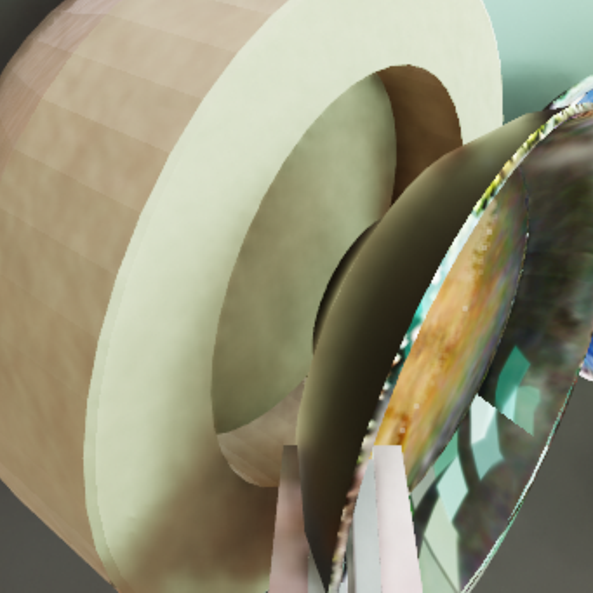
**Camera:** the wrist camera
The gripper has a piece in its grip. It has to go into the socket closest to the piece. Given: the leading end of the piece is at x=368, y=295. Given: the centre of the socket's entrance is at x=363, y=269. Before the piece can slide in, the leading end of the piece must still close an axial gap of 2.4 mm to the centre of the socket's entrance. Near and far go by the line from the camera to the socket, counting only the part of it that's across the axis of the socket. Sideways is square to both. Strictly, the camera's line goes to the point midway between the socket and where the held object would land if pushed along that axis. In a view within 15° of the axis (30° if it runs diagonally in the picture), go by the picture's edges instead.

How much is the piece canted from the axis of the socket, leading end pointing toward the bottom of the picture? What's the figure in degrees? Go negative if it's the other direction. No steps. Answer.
-3

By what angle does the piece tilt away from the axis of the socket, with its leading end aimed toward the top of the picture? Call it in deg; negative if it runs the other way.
3

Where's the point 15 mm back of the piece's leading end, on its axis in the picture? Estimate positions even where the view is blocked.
x=444, y=338

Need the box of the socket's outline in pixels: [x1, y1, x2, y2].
[211, 65, 462, 486]

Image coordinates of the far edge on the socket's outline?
x=433, y=304

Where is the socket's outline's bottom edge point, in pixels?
x=272, y=487

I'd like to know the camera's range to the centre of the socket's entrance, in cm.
13.7 cm

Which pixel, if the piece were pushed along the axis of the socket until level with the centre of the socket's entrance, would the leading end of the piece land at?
x=356, y=290

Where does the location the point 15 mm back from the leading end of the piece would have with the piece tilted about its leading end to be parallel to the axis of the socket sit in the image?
x=446, y=333

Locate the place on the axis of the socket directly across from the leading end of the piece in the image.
x=375, y=275
